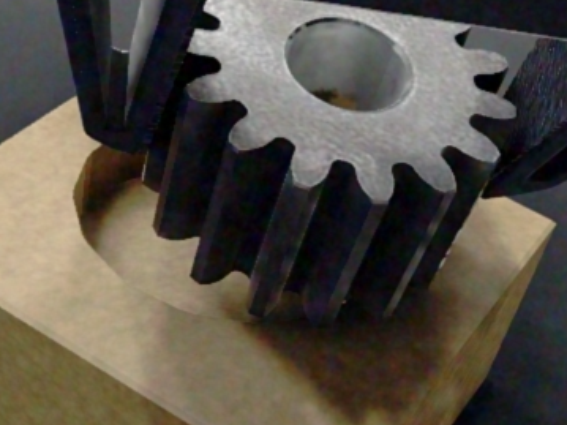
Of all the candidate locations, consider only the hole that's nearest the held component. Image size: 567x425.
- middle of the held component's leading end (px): [298, 199]
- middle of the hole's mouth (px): [233, 209]
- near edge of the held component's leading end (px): [270, 322]
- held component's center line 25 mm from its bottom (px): [348, 63]
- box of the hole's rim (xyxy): [73, 114, 386, 321]
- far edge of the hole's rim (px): [257, 120]
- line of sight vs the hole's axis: 51 degrees
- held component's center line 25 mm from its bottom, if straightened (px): [339, 38]
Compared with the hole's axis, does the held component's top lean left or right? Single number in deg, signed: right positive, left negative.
4
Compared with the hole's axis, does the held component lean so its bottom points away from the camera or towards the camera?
away
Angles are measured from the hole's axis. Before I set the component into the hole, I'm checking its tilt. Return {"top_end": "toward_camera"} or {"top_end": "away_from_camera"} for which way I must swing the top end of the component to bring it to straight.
{"top_end": "away_from_camera"}
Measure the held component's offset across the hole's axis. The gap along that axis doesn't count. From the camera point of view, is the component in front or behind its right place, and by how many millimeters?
In front, 2.4 mm
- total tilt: 10 degrees
